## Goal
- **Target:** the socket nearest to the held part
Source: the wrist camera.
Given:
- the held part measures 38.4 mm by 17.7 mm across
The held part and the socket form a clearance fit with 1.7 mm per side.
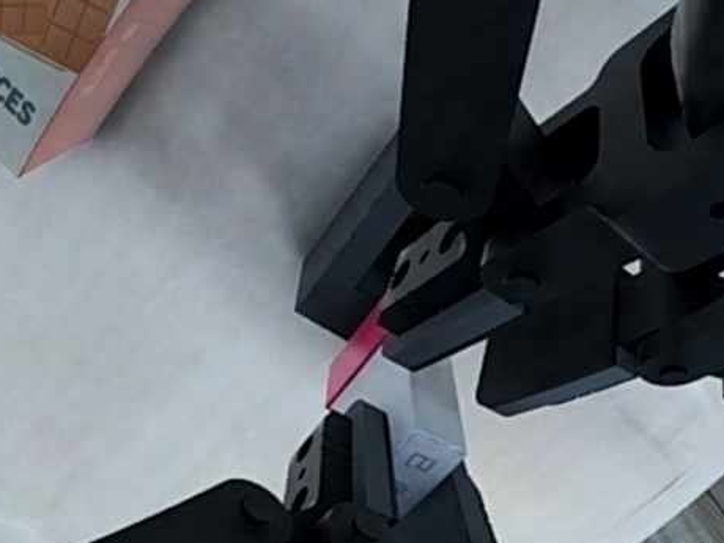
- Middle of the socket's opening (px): (421, 254)
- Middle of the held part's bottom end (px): (386, 337)
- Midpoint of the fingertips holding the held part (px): (386, 468)
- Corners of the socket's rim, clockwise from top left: (435, 179), (491, 217), (409, 321), (353, 288)
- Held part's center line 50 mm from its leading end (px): (392, 445)
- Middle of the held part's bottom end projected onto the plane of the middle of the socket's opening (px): (385, 329)
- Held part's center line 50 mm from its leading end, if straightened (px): (401, 446)
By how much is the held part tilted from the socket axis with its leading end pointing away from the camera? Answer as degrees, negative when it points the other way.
+1
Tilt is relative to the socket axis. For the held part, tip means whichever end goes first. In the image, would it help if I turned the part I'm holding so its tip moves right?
No
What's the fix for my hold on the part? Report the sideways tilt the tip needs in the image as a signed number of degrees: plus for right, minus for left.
-2°
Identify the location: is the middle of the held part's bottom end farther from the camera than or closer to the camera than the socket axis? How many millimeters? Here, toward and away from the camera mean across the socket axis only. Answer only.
Farther, 23 mm
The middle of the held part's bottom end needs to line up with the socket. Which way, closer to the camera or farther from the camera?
Closer
